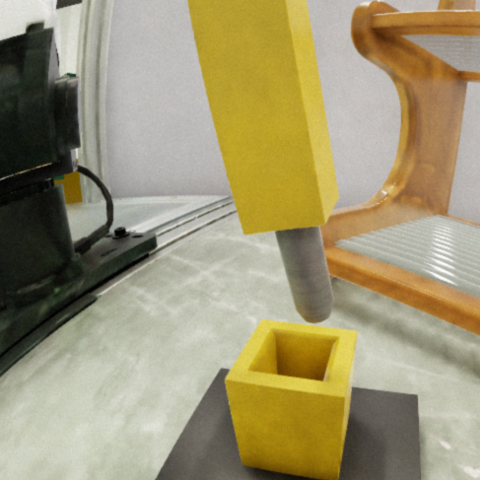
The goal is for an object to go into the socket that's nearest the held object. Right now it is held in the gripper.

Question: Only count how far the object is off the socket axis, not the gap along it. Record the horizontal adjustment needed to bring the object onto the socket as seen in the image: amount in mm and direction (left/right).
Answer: 4.4 mm left

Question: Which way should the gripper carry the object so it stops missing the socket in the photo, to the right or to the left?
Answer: It should carry it to the left.

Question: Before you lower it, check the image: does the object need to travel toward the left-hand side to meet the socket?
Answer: Yes

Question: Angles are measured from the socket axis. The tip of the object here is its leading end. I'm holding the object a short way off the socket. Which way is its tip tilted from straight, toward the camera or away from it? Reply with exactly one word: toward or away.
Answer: away

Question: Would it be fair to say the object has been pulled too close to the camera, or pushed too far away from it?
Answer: pulled

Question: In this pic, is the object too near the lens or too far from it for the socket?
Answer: Too near

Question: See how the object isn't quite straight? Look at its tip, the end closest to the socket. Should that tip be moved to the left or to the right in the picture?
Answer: Left

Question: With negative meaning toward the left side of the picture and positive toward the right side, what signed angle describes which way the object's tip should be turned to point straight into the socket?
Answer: -13°
